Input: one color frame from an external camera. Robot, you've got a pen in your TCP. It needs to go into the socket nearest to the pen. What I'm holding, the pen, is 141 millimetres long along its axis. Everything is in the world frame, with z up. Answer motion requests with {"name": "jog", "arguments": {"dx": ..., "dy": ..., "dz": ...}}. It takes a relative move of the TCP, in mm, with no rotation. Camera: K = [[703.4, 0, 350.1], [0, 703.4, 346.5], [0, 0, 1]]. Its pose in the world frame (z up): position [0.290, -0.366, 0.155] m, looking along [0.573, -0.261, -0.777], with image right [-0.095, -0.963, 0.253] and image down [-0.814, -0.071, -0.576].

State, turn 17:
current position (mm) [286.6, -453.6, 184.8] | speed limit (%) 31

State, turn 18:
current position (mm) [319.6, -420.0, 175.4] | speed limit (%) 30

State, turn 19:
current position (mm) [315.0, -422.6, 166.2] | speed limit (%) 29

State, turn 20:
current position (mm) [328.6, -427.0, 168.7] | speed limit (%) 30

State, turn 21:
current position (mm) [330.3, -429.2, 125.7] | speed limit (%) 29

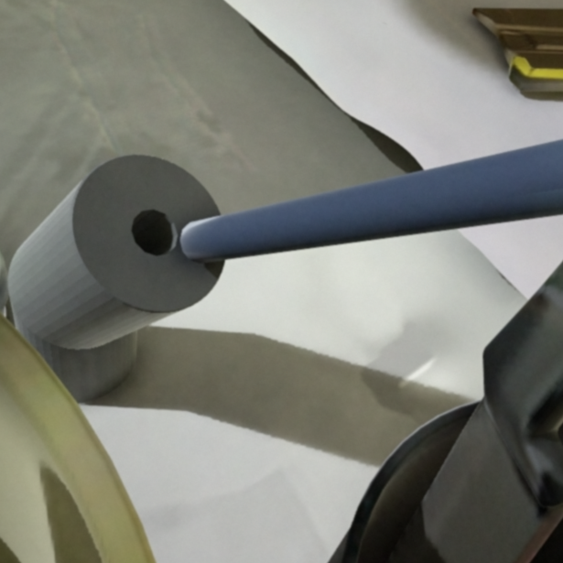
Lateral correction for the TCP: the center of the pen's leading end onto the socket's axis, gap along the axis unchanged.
{"name": "jog", "arguments": {"dx": -0.7, "dy": 7.9, "dz": 3.1}}
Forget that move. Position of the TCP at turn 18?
[319.6, -420.0, 175.4]
